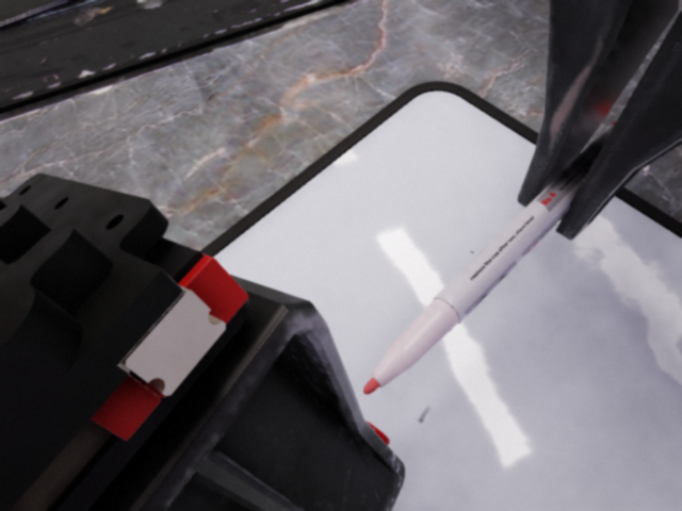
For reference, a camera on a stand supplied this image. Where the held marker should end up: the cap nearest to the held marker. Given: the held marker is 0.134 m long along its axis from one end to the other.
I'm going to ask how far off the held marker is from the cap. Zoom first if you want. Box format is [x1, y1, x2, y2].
[300, 290, 470, 460]
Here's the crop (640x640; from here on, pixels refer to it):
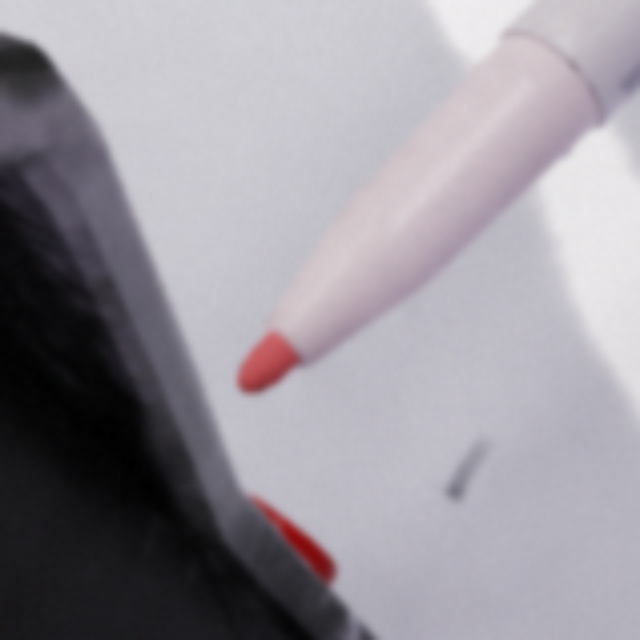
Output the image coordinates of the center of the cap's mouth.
[274, 525]
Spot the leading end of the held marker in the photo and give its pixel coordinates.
[241, 389]
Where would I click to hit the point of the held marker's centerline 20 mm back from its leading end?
[435, 195]
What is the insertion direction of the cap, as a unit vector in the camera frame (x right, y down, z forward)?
[-0.58, 0.72, -0.37]
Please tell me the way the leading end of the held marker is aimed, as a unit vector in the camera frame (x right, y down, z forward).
[-0.71, 0.61, -0.35]
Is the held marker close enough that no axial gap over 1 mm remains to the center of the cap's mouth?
no
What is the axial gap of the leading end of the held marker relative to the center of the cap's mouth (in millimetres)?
5
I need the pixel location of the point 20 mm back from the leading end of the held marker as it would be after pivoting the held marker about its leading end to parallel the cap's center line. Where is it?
[399, 162]
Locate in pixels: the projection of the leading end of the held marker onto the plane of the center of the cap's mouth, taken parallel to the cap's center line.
[195, 454]
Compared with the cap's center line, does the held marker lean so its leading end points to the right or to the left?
left
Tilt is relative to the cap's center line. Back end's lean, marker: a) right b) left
a
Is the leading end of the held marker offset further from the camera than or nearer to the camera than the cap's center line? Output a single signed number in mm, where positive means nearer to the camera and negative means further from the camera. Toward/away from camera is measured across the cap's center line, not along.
+4
